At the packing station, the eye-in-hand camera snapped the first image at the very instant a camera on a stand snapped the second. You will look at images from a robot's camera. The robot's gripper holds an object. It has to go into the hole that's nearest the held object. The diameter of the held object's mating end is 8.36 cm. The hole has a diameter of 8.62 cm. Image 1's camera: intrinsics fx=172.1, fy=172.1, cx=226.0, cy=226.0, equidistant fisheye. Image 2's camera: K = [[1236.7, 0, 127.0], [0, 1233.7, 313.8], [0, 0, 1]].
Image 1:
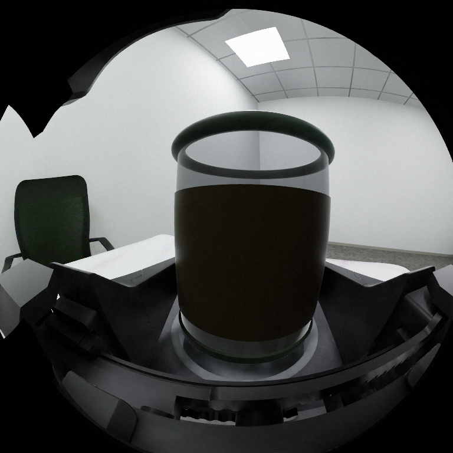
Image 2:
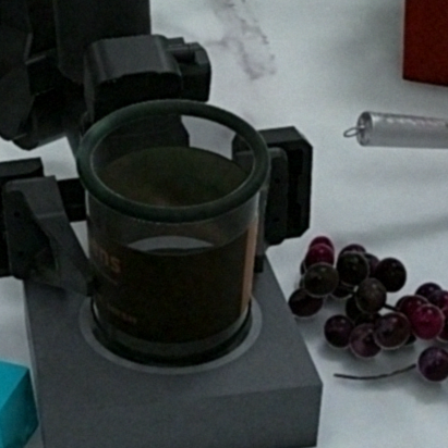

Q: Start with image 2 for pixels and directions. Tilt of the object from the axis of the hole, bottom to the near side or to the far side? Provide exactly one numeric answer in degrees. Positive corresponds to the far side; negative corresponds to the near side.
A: +8
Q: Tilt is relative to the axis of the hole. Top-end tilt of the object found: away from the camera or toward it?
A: The top end is tilted 8° toward the camera.
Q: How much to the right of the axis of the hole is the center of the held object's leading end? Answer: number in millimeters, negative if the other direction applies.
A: +0.2
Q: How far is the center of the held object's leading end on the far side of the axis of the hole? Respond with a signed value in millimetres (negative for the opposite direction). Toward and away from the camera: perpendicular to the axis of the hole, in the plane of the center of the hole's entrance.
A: -0.4
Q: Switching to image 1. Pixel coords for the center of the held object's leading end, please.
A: (245, 316)
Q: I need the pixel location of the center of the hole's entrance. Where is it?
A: (245, 323)
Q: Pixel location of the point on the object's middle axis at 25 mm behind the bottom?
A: (248, 281)
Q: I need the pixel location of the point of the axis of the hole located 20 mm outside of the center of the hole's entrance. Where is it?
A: (247, 300)
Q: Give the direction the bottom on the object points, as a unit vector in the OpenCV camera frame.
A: [-0.03, 1.00, 0.07]
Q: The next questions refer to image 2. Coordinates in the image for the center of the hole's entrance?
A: (170, 316)
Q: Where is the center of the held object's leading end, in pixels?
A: (170, 307)
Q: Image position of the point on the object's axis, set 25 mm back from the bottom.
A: (171, 271)
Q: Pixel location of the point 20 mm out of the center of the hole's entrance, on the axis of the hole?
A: (170, 285)
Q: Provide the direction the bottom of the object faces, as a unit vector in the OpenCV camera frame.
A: [0.02, 0.72, 0.70]
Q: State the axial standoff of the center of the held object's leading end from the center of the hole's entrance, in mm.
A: 6.3
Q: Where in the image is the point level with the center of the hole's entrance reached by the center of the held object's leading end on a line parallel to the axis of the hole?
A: (170, 316)
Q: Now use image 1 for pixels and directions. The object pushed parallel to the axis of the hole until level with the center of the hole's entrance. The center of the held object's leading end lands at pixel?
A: (245, 323)
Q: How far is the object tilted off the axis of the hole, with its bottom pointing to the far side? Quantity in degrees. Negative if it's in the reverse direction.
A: -8
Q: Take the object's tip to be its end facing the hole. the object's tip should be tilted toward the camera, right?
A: no
